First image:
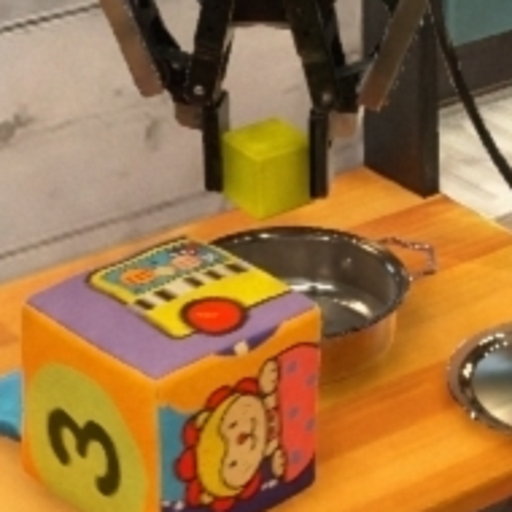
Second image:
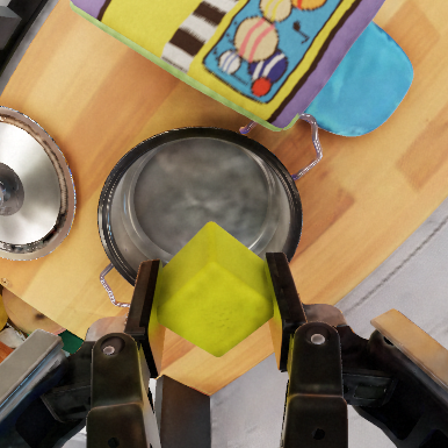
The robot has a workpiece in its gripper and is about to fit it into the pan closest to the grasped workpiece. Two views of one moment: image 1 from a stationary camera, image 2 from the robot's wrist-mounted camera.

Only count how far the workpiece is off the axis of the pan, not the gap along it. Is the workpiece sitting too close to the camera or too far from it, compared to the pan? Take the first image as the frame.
Too close
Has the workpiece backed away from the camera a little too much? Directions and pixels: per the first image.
No
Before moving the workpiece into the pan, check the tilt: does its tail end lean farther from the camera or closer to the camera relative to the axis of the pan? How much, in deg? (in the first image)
Closer, 1°
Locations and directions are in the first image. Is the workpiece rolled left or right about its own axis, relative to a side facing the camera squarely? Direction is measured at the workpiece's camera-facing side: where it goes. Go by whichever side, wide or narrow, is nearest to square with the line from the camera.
Right
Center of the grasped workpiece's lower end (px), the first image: (269, 200)
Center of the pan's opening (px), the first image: (289, 279)
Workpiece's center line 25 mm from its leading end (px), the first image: (267, 145)
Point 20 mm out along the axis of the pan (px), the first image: (288, 237)
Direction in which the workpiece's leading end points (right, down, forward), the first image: [0.03, 0.91, 0.42]
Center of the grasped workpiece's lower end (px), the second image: (214, 266)
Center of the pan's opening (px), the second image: (199, 230)
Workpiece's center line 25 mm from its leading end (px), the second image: (215, 309)
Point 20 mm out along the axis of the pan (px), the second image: (198, 252)
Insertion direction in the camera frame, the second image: [0.01, -0.38, 0.93]
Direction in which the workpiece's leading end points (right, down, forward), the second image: [0.01, -0.36, 0.93]
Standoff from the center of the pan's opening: 39.7 mm
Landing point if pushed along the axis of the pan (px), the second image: (212, 217)
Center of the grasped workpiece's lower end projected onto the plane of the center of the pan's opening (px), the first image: (271, 285)
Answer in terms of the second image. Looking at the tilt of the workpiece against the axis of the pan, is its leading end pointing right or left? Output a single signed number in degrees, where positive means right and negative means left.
0
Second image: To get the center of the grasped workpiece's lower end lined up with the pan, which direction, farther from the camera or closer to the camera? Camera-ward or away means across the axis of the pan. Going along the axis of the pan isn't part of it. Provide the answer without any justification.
Farther
